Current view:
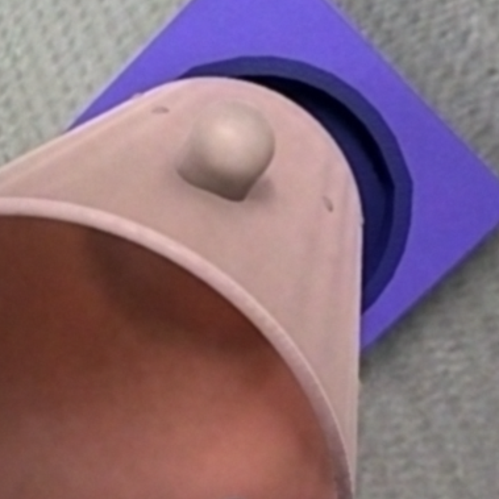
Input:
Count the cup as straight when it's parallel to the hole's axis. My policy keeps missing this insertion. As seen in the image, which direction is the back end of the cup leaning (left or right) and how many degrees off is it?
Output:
Left, 11 degrees

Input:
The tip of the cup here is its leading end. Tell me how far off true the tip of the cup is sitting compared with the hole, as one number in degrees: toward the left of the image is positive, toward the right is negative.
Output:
-11°

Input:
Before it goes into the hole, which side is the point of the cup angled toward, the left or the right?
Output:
It's angled toward the right.

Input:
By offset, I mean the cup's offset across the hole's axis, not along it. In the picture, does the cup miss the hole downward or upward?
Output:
It misses upward in the picture.

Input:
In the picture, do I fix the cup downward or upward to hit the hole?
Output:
Fix it downward in the picture.

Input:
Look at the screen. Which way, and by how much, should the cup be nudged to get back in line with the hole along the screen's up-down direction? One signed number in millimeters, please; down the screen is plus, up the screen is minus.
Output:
+3.8 mm

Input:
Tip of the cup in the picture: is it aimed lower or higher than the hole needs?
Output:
higher

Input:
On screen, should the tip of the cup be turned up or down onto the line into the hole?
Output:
down

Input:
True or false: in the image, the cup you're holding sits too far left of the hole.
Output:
True

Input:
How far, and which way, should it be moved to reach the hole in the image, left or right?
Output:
11.2 mm right

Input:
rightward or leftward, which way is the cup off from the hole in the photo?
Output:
leftward
